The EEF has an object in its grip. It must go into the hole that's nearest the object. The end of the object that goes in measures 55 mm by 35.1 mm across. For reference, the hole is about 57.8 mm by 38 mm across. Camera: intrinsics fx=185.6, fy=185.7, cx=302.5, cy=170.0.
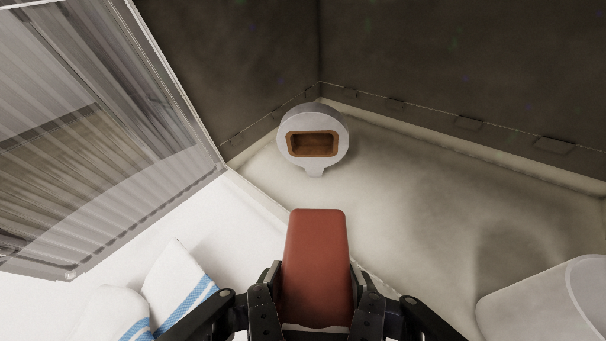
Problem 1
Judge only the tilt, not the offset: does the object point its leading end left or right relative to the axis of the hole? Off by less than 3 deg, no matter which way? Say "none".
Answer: none

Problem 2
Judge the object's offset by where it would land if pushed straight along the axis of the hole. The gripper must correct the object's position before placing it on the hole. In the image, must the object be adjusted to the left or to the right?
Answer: To the left

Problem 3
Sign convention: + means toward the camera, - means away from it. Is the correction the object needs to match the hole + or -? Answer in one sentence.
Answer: The correction is +.

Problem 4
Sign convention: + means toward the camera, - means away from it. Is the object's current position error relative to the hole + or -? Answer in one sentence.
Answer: The error is -.

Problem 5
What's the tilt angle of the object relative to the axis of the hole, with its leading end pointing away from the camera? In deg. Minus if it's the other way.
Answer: 6

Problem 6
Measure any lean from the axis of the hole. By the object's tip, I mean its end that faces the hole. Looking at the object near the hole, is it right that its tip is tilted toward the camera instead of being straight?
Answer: No

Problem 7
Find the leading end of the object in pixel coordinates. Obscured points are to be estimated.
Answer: (317, 215)

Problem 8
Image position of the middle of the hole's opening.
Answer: (312, 144)

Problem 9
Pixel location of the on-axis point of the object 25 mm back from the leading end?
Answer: (316, 238)

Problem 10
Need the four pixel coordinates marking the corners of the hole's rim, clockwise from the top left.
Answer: (289, 133), (333, 132), (333, 154), (293, 154)

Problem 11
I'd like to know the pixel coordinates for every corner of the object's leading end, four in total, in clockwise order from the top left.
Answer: (292, 207), (341, 207), (340, 223), (296, 222)

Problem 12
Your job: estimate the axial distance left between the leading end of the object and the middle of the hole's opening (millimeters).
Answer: 100

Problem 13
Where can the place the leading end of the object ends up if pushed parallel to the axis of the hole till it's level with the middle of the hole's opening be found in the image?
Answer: (321, 150)
